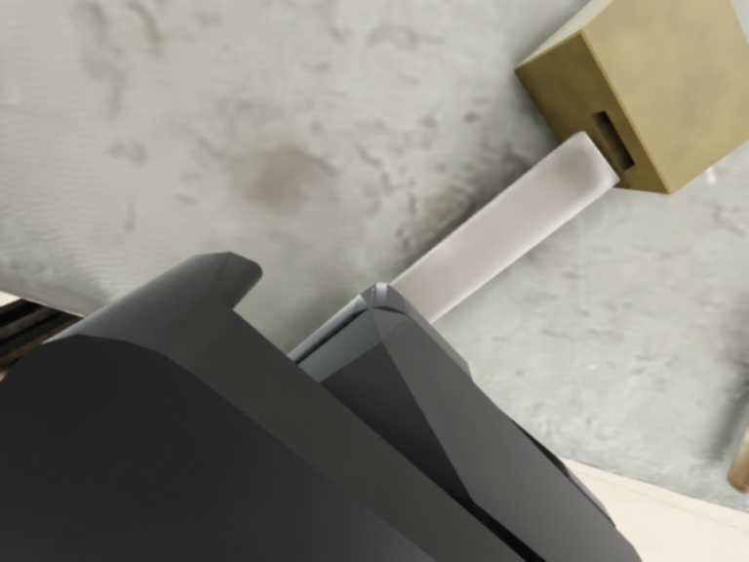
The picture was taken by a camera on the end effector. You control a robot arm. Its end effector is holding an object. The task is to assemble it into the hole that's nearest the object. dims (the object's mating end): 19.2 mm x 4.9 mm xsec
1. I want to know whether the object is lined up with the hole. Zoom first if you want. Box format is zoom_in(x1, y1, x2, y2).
zoom_in(420, 60, 710, 350)
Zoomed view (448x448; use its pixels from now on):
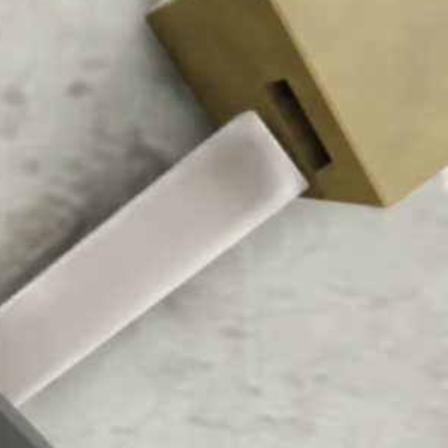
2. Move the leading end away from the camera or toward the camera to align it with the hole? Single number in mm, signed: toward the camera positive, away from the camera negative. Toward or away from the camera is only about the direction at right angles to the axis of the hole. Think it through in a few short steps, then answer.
Leading end at [276, 147], hole at [301, 130]
Gap along the axis ≈ 1.3 mm
Pushed straight in, it lands at [282, 143]
Its miss has a component of 22.9 px away from the camera
Scale that way ≈ 2.88 px/mm
Offset = 22.9 / 2.88 = 8.0 mm
So: 8.0
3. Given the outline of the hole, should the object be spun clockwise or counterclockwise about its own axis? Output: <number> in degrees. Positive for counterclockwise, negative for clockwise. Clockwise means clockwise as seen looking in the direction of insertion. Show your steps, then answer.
Across its leading end, its midline runs from [248, 109] to [305, 185]
Matched to the hole, that would run from [251, 108] to [301, 185]
So it's rolled about 8° counterclockwise
So: -8
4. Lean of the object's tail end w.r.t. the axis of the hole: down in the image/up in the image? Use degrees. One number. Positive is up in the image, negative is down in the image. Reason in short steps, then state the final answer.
Leading end at [276, 147]
50 mm back along its center line: [69, 310]
If it were straight, that would be at [68, 309]
The difference has a component of 0.9 px down in the image
At about 4.63 px/mm, that's 0.9 / 4.63 = 0.2 mm
Its tail end leans asin(0.2 / 50) = 0° that way
So: 0
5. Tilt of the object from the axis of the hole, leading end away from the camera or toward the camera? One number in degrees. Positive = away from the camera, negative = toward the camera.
-4
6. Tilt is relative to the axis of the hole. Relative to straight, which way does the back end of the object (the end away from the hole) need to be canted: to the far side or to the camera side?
Camera side
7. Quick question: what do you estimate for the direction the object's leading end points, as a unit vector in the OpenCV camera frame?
[0.73, -0.62, -0.28]
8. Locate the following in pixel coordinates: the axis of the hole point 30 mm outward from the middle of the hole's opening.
[160, 239]
